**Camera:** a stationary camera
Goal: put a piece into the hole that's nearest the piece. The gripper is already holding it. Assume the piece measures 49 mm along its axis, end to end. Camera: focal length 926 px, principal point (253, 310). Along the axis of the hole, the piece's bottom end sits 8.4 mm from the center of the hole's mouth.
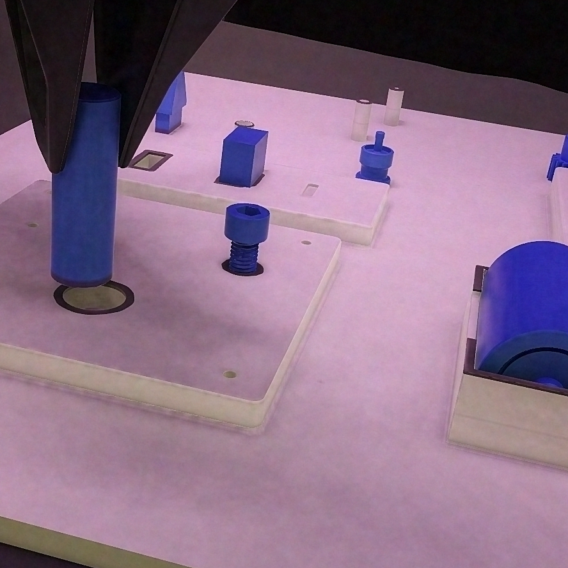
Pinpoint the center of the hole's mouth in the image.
(94, 296)
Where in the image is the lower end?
(81, 275)
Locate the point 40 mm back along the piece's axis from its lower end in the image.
(86, 128)
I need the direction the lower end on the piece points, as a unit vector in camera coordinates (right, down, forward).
[-0.12, 0.87, 0.47]
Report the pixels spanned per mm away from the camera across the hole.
1.6
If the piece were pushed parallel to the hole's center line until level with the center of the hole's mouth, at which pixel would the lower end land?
(81, 303)
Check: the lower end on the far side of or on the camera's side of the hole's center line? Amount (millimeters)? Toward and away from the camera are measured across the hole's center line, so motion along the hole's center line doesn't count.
Camera's side, 4.6 mm
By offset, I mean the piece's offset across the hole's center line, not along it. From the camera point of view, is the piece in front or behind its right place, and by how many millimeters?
In front, 4.6 mm
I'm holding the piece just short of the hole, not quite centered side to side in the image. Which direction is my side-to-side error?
Leftward.
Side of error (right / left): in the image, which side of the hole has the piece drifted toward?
Left
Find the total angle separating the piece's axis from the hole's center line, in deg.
1 deg
